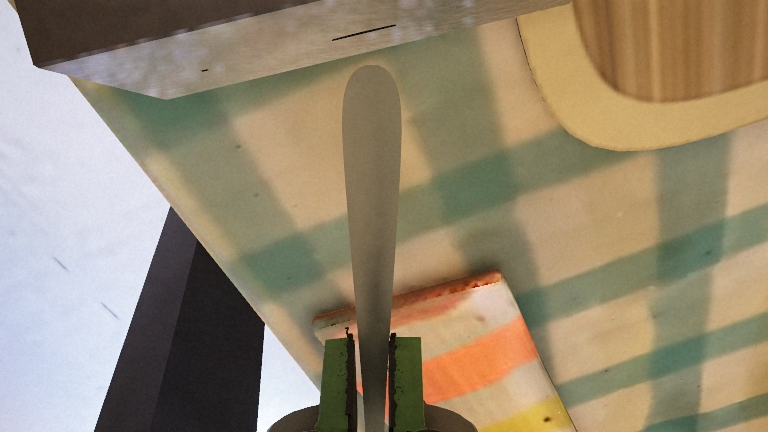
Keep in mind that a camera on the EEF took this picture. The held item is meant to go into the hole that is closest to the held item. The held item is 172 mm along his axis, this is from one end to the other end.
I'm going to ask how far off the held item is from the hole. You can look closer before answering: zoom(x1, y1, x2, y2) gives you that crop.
zoom(230, 0, 550, 320)
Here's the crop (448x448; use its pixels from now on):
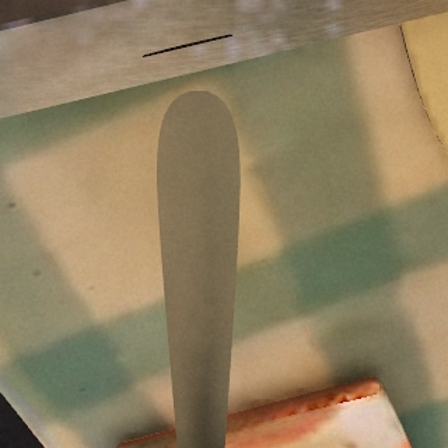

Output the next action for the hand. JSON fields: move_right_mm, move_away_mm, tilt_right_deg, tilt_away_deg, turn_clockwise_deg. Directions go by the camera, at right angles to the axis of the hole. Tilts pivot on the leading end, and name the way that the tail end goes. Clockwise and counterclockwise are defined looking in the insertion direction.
{"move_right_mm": 0.0, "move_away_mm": -2.6, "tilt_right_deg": 13, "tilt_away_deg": -6, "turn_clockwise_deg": 0}

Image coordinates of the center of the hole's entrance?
(187, 45)

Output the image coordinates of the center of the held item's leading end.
(197, 90)

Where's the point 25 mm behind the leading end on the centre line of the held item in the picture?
(199, 228)

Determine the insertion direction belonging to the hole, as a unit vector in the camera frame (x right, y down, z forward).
[-0.23, -0.97, -0.11]

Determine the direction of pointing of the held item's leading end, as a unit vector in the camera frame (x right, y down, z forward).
[-0.01, -0.98, -0.21]

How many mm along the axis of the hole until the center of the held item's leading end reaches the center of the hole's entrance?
7.7 mm

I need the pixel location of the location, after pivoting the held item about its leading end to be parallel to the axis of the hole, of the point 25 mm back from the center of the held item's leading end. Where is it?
(228, 225)

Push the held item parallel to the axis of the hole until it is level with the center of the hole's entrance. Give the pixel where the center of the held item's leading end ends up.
(188, 48)

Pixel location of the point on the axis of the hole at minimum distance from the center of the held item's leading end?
(197, 88)

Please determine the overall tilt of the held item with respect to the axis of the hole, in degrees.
14
